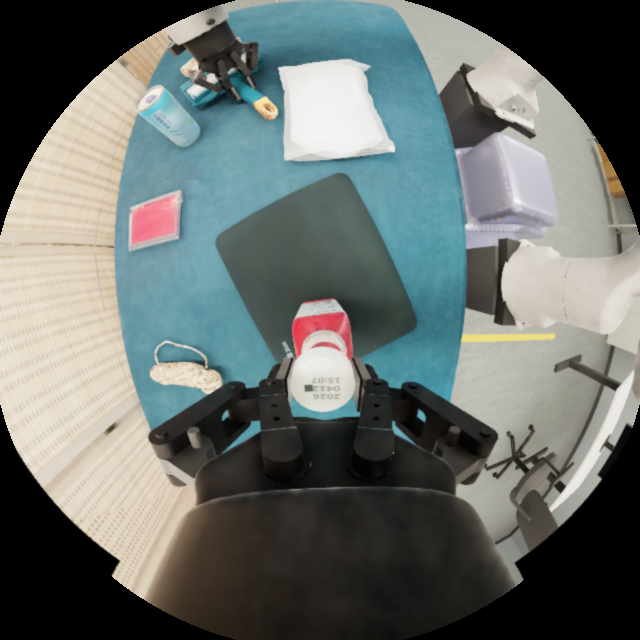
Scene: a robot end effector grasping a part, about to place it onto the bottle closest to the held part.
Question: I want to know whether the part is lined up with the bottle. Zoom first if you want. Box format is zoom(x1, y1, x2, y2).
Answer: zoom(280, 300, 380, 400)
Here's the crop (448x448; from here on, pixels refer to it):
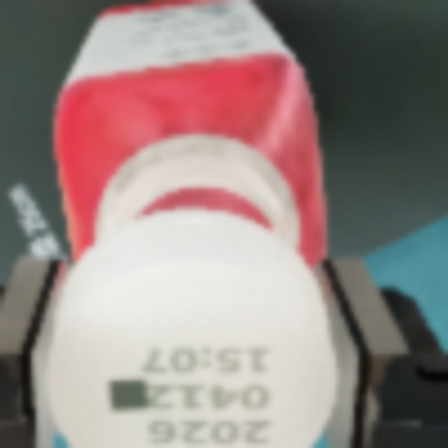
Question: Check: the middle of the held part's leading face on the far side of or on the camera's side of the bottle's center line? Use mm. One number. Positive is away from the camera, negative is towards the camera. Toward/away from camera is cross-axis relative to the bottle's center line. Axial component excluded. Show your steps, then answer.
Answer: Leading end at (190, 330), bottle at (200, 265)
Gap along the axis ≈ 34.4 mm
Pushed straight on, it lands at (186, 250)
Its miss has a component of 15.7 px towards the camera
Scale that way ≈ 5.14 px/mm
Offset = 15.7 / 5.14 = 3.1 mm
Answer: -3.1
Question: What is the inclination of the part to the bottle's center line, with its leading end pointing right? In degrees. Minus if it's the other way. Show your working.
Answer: Leading end at (190, 330)
10 mm back along its center line: (191, 367)
If it were straight, that would be at (192, 360)
The difference has a component of 0.9 px left
At about 7.16 px/mm, that's 0.9 / 7.16 = 0.1 mm
Its rear end leans asin(0.1 / 10) = 1° that way, so its leading end points right
Answer: 1
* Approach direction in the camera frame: [-0.01, -0.20, 0.98]
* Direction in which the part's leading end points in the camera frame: [0.00, -0.30, 0.95]
